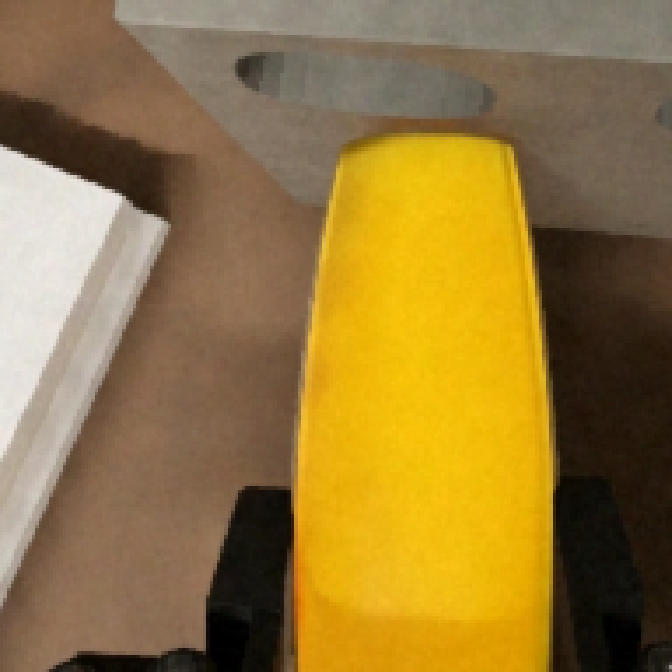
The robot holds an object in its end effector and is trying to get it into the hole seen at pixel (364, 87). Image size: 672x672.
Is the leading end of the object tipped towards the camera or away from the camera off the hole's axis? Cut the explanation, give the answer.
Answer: away
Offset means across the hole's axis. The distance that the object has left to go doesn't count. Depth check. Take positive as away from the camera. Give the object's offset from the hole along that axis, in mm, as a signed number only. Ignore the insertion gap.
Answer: +19.3
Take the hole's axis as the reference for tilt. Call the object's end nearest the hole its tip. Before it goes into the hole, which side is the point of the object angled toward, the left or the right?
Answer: It's angled toward the left.
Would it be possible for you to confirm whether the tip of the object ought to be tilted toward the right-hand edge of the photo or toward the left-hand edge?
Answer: It ought to be tilted toward the right-hand edge.
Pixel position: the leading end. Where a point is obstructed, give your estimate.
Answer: [426, 137]
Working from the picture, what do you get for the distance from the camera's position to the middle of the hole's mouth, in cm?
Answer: 14.6 cm
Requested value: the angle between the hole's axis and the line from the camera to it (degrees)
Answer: 75.1°
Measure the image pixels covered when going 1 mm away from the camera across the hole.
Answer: 2.1
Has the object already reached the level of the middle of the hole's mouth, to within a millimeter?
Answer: yes
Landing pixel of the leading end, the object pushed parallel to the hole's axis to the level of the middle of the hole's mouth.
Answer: [427, 131]
